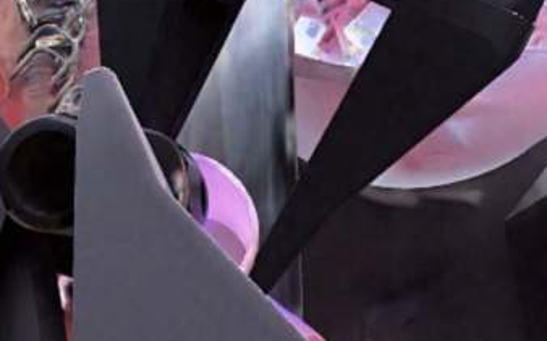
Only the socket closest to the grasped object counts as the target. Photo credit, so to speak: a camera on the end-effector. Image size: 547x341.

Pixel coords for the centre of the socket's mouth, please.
(176, 229)
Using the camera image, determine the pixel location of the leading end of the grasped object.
(137, 204)
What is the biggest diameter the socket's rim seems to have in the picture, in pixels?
146
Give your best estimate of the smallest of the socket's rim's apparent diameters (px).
141
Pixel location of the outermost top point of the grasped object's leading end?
(135, 132)
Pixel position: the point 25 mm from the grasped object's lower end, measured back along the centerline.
(104, 192)
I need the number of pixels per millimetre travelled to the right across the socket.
5.2
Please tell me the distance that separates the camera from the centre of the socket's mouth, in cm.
14.9 cm
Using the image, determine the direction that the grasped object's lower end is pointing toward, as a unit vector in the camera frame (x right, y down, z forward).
[0.17, 0.12, 0.98]
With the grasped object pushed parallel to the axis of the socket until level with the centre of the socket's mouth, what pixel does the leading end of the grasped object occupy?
(140, 208)
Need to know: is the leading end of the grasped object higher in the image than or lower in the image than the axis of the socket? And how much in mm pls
4.3 mm higher
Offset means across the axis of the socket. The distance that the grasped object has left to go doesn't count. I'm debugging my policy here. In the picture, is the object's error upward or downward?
Upward
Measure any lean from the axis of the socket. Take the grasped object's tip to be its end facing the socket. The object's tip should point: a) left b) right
a
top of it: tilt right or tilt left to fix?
right
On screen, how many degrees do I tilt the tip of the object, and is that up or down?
8°, down
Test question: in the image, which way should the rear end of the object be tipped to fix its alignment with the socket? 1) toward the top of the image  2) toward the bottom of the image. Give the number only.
1
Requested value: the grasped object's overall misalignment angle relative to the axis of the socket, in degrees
9
